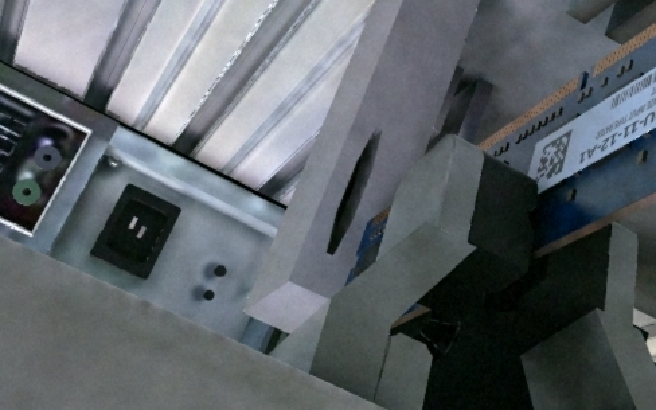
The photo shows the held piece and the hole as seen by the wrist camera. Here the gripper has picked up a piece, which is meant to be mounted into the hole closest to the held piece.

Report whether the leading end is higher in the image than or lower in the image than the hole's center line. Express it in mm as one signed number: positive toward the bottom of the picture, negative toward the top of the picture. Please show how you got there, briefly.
Leading end at (346, 288), hole at (355, 189)
Gap along the axis ≈ 4.1 mm
Pushed straight in, it lands at (339, 292)
Its miss has a component of 104.6 px toward the bottom of the picture
Scale that way ≈ 4.75 px/mm
Offset = 104.6 / 4.75 = 22.0 mm
Answer: 22.0

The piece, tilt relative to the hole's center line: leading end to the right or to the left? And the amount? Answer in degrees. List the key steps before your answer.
Leading end at (346, 288)
50 mm back along its center line: (469, 215)
If it were straight, that would be at (455, 226)
The difference has a component of 14.4 px to the right
At about 5.68 px/mm, that's 14.4 / 5.68 = 2.5 mm
Its tail end leans asin(2.5 / 50) = 3° that way, so its leading end points to the left
Answer: left, 3°

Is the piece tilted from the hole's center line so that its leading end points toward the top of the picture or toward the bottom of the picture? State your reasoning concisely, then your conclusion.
Leading end at (346, 288)
50 mm back along its center line: (469, 215)
If it were straight, that would be at (455, 226)
The difference has a component of 13.5 px toward the top of the picture
At about 6.06 px/mm, that's 13.5 / 6.06 = 2.2 mm
Its tail end leans asin(2.2 / 50) = 3° that way, so its leading end points toward the bottom of the picture
Answer: down

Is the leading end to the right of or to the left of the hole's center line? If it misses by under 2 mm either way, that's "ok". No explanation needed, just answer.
left

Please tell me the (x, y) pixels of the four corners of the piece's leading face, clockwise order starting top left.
(367, 221), (373, 224), (324, 360), (318, 357)

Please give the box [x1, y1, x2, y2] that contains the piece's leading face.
[318, 221, 373, 360]

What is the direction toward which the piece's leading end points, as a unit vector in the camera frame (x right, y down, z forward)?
[-0.47, 0.39, 0.79]

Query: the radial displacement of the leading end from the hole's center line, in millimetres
22.2 mm
